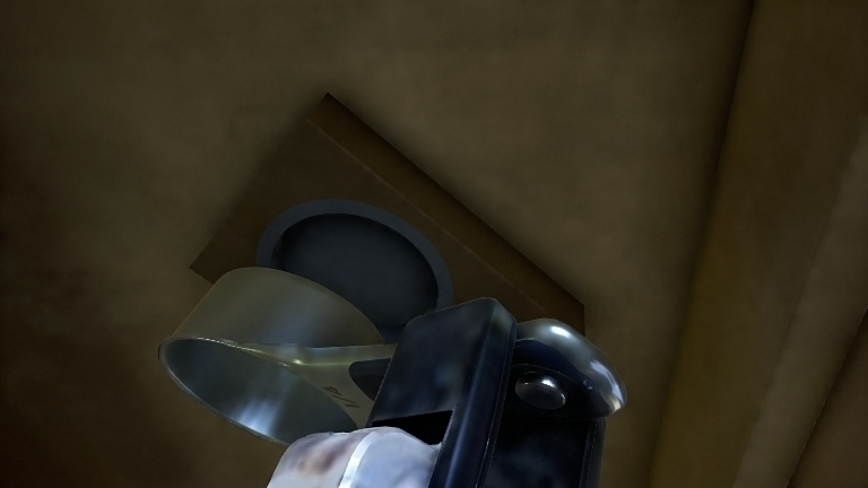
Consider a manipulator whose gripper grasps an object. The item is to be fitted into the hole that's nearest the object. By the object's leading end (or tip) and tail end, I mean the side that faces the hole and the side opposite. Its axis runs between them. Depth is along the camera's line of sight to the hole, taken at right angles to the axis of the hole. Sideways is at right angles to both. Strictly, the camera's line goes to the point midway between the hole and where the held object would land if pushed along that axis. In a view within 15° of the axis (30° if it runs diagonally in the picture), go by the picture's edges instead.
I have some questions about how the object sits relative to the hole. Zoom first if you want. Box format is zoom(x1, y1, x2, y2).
zoom(150, 50, 580, 480)
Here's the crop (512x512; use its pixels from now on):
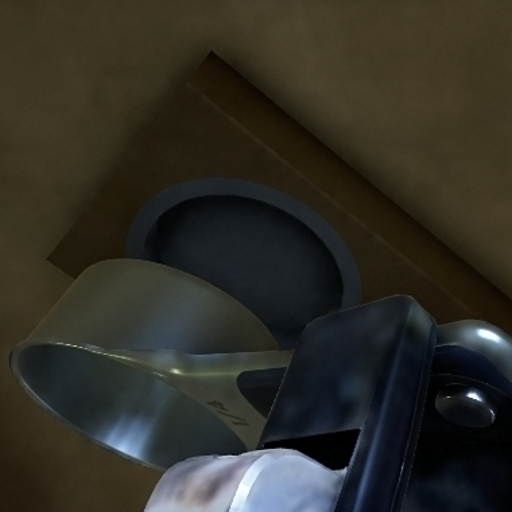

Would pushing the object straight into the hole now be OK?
No. Swing the object's tail end 3° to the right and 15° nearer to the camera, pivoting on its leading end. Shift the object 0.86 cm to the right and 0.38 cm further from the camera. Then slide it straight in.
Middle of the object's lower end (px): (183,327)
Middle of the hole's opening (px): (241,280)
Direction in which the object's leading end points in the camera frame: [0.31, -0.73, 0.61]
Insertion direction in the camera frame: [0.18, -0.59, 0.79]
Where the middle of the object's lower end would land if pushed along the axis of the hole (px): (217,258)
